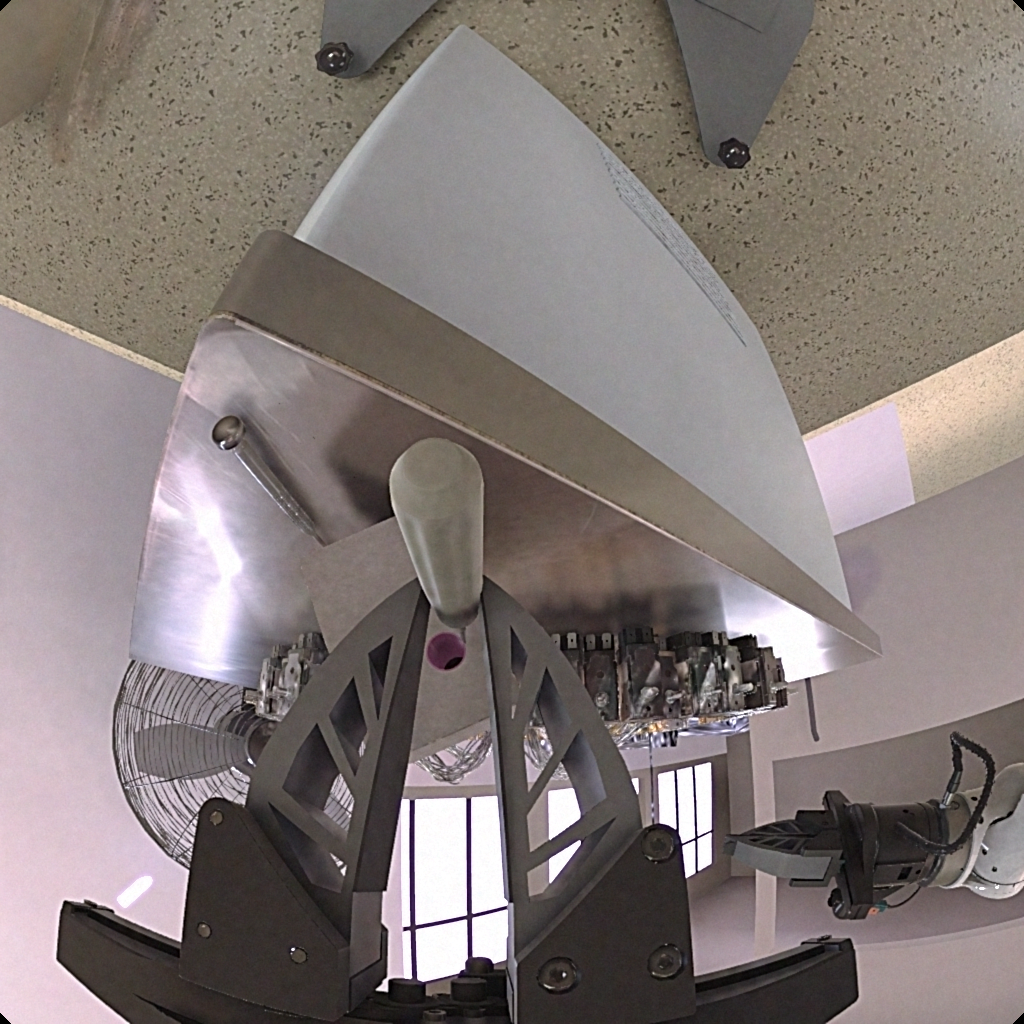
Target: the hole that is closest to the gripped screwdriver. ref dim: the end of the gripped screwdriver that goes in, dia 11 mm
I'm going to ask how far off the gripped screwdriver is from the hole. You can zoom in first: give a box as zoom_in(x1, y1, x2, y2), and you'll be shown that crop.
zoom_in(400, 580, 530, 710)
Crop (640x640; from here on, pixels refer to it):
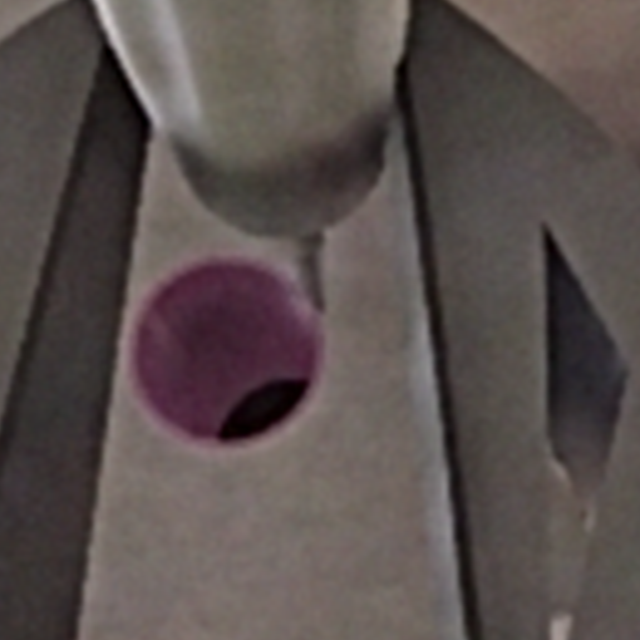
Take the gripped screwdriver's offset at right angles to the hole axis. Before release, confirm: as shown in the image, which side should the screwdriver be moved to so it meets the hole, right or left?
Left
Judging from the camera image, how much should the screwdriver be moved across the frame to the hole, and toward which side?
5.8 mm toward the left
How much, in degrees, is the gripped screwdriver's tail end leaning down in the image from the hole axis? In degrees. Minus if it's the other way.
-1
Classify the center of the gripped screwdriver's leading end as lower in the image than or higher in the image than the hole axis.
Higher
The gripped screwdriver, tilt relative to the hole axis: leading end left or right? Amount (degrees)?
3° left
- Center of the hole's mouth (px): (225, 351)
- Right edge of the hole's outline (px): (316, 353)
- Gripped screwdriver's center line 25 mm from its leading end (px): (294, 199)
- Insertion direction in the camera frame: [0.00, 0.47, 0.89]
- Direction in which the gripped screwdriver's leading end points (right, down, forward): [-0.05, 0.48, 0.88]
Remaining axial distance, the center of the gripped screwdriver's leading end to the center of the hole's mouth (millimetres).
Can't tell exactly from nearly end-on: roughly 0 to 13 mm. A side view would settle it.
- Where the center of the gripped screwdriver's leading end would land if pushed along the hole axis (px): (316, 310)
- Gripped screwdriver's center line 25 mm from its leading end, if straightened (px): (270, 204)
